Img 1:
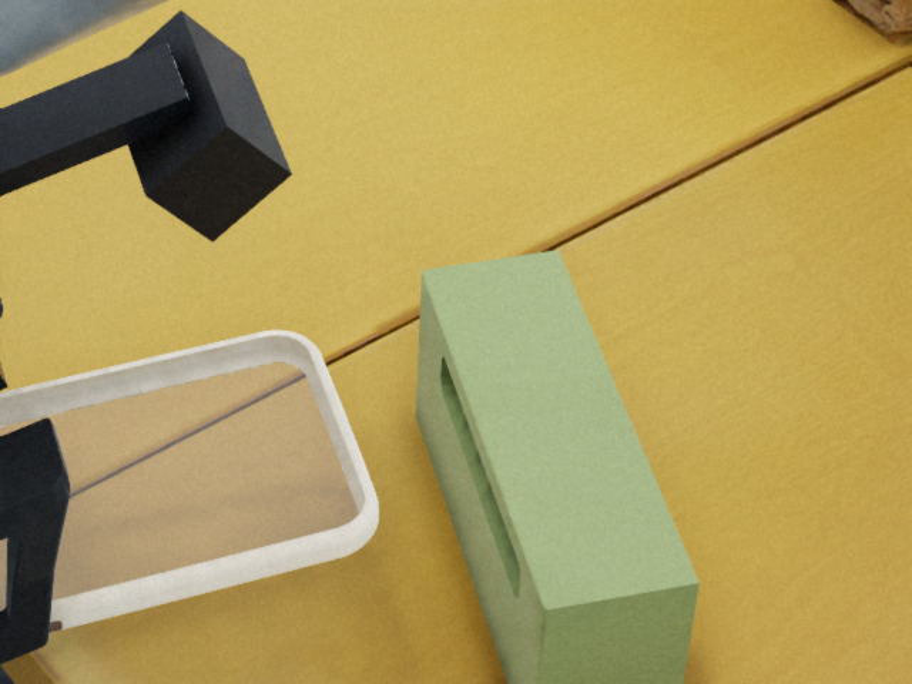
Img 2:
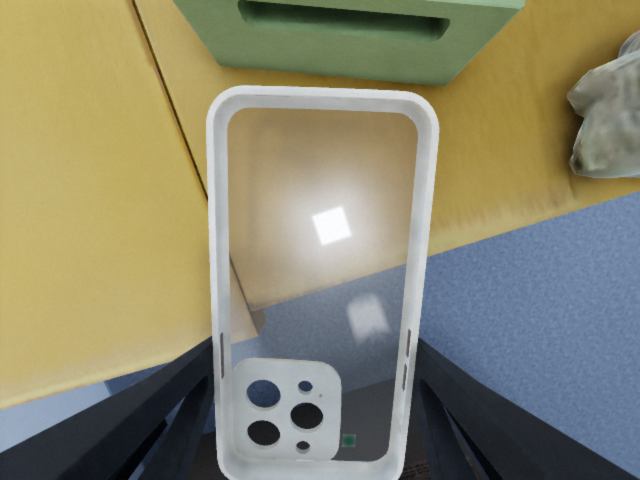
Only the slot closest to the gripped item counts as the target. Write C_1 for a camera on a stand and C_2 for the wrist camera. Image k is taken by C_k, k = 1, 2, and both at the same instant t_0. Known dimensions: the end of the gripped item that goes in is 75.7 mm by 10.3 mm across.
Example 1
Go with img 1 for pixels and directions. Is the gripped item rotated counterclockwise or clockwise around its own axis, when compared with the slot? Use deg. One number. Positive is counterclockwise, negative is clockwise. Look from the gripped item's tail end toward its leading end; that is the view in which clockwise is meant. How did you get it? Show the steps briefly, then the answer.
Across its leading end, its midline runs from [317, 347] to [383, 514]
Matched to the slot, that would run from [317, 347] to [383, 514]
So it's rolled about 0°
So: 0

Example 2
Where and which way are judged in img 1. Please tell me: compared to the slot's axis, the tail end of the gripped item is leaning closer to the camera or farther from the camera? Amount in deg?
Farther, 1°

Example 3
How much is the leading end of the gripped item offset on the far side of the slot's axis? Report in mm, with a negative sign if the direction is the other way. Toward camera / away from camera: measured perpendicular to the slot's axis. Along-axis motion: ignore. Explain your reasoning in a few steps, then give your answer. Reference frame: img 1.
Img 1: leading end at [349, 428], slot at [478, 474]
Img 2: leading end at [323, 90], slot at [342, 22]
Let g be the gap along the axis, d the offset away from img 1's camera, and s the offset downward in img 1
s ≈ -17.0 mm
In img 1 it looks 30.6 mm out along the axis: 0.98 g + 0.21 d = 30.6
In img 2 it looks -4.3 mm across the axis (right is positive): -0.68 d + 0.74 s = -4.3
Solving: g = 33.8 mm, d = -12.2 mm
So: -12.2

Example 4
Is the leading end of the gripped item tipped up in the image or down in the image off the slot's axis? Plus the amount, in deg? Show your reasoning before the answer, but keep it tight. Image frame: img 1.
Leading end at [349, 428]
50 mm back along its center line: [157, 475]
If it were straight, that would be at [154, 459]
The difference has a component of 16.5 px down in the image
At about 3.99 px/mm, that's 16.5 / 3.99 = 4.1 mm
Its tail end leans asin(4.1 / 50) = 5° that way, so its leading end points up in the image
So: Up, 5°
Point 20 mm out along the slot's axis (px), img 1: [404, 486]
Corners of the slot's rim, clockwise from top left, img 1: [442, 351], [521, 569], [518, 605], [440, 387]
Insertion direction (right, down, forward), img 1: [0.97, -0.15, 0.21]
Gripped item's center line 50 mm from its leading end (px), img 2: [318, 242]
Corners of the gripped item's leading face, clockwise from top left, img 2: [224, 81], [422, 88], [412, 98], [234, 92]
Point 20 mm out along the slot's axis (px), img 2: [337, 77]
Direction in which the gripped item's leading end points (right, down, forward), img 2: [0.03, -0.98, -0.17]
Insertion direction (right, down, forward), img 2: [0.09, -0.99, -0.11]
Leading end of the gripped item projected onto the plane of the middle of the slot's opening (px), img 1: [478, 408]
